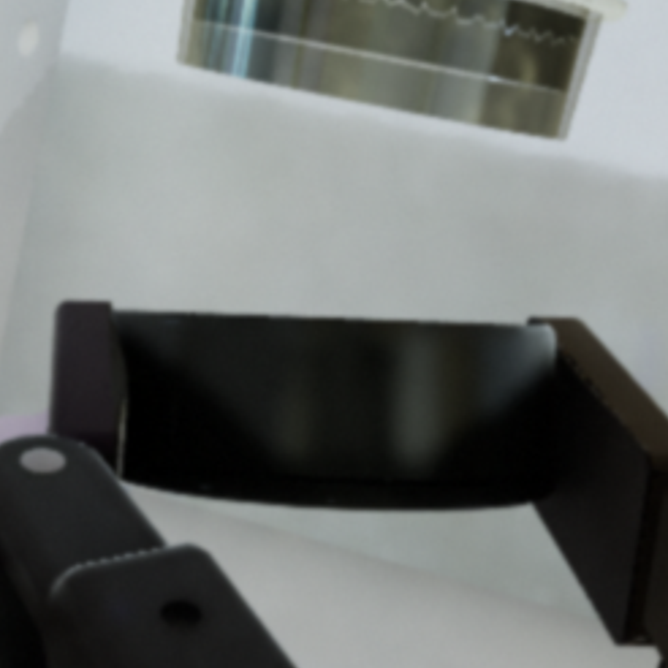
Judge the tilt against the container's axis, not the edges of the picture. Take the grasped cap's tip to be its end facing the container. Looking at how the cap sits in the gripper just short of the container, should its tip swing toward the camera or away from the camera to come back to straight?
Its tip should swing 11° toward the camera.
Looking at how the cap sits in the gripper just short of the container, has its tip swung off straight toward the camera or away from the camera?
Its tip has swung 11° away from the camera.
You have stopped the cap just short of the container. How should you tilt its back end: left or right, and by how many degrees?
Left, 11°
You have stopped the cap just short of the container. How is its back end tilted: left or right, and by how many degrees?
Right, 11°
